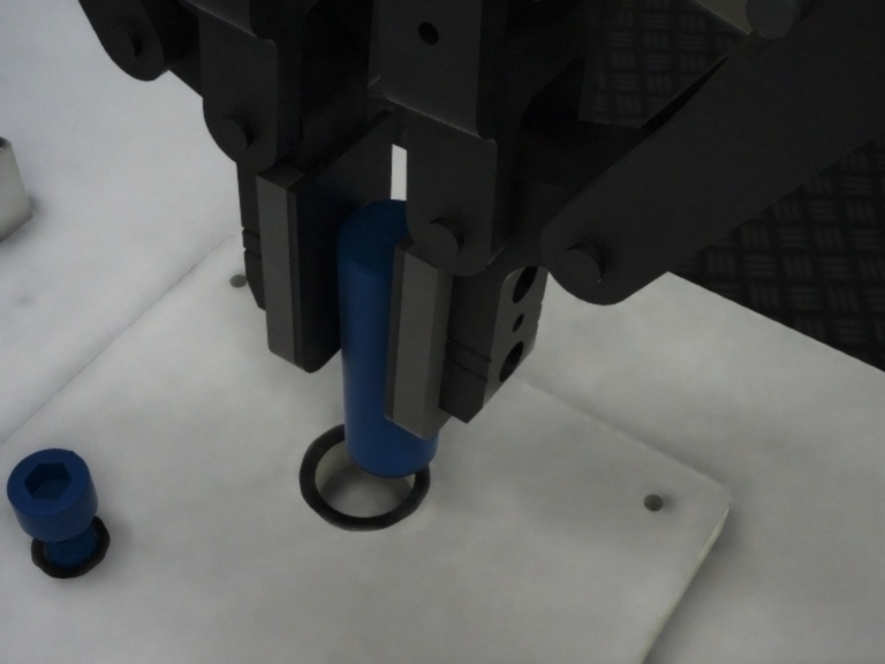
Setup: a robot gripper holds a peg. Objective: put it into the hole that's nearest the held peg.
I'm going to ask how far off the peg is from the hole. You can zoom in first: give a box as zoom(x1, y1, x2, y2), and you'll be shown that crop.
zoom(200, 170, 650, 620)
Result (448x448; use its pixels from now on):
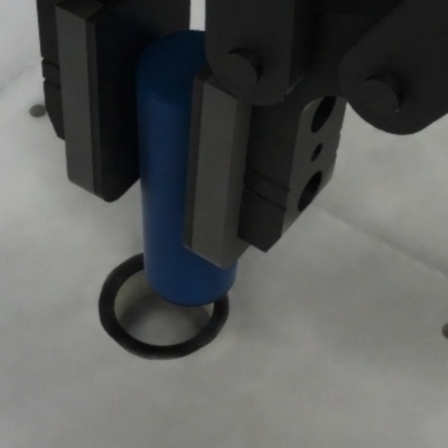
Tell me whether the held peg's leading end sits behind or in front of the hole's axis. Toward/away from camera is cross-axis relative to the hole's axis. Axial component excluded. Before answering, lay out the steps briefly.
Bottom at [190, 270], hole at [164, 303]
Gap along the axis ≈ 7.1 mm
Pushed straight in, it lands at [191, 294]
Its miss has a component of 8.3 px away from the viewer
Scale that way ≈ 4.81 px/mm
Offset = 8.3 / 4.81 = 1.7 mm
So: Behind
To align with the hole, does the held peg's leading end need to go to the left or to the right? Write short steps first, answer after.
Bottom at [190, 270], hole at [164, 303]
Gap along the axis ≈ 7.1 mm
Pushed straight in, it lands at [191, 294]
Its miss has a component of 27.2 px to the right
Scale that way ≈ 5.81 px/mm
Offset = 27.2 / 5.81 = 4.7 mm
So: Left
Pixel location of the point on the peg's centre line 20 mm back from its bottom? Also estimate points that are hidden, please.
[190, 196]
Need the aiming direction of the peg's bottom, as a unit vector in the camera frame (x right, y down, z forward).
[-0.03, 0.65, 0.76]
